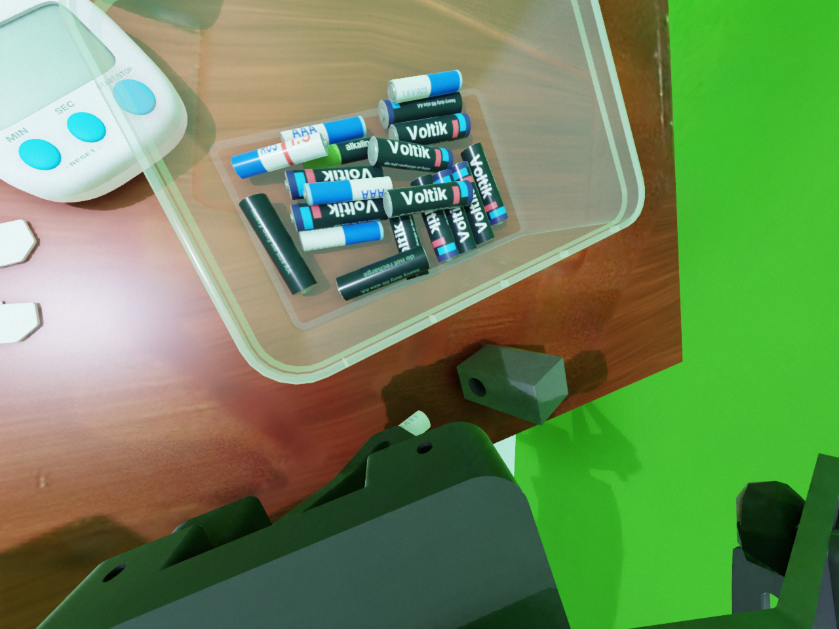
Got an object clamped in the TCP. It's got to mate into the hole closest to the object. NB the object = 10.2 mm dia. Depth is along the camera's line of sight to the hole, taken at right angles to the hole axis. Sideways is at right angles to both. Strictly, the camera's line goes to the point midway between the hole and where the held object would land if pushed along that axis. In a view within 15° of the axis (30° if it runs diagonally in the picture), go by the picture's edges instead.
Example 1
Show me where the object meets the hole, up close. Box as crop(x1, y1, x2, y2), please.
crop(370, 340, 490, 460)
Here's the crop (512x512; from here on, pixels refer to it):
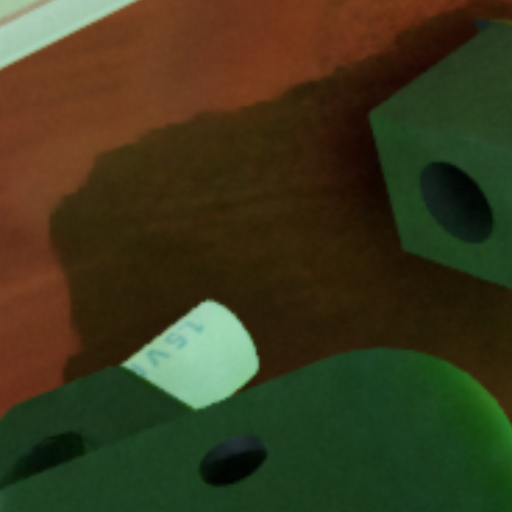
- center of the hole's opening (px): (455, 202)
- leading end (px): (230, 336)
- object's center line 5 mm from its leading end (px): (200, 360)
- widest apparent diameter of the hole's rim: 97 px
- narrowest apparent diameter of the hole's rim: 55 px
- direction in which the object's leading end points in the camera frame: [0.73, -0.37, 0.58]
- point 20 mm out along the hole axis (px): (360, 281)

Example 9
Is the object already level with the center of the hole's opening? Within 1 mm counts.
no
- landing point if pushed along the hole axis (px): (436, 172)

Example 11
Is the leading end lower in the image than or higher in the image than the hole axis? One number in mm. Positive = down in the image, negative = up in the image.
-4.7

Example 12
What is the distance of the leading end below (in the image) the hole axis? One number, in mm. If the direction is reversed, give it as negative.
-4.7
